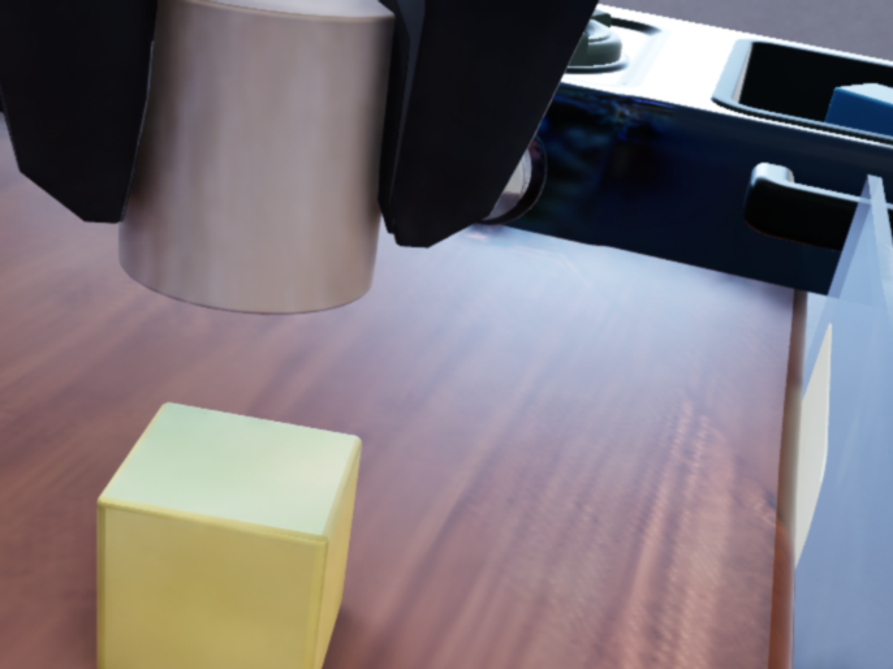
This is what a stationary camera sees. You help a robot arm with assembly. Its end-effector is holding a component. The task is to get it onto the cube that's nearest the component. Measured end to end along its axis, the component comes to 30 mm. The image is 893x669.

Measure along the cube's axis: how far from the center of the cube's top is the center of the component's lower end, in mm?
32 mm
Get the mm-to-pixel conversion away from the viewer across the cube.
3.7
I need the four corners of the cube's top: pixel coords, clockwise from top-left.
[162, 398], [365, 434], [328, 542], [92, 499]
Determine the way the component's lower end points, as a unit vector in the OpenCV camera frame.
[-0.14, 0.86, 0.49]
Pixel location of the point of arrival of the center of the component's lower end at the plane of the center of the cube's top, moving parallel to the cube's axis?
[232, 501]
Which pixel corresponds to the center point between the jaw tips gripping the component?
[256, 164]
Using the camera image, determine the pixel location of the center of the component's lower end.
[248, 267]
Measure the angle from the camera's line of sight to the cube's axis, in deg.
60 degrees
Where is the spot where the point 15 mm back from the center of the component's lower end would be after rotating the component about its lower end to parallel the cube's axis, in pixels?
[256, 136]
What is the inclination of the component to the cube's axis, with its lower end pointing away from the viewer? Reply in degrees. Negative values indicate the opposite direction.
-1
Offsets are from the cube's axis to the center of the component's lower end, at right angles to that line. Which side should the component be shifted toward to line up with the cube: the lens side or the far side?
the far side
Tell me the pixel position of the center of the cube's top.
[239, 464]
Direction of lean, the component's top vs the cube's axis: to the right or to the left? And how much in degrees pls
0 degrees
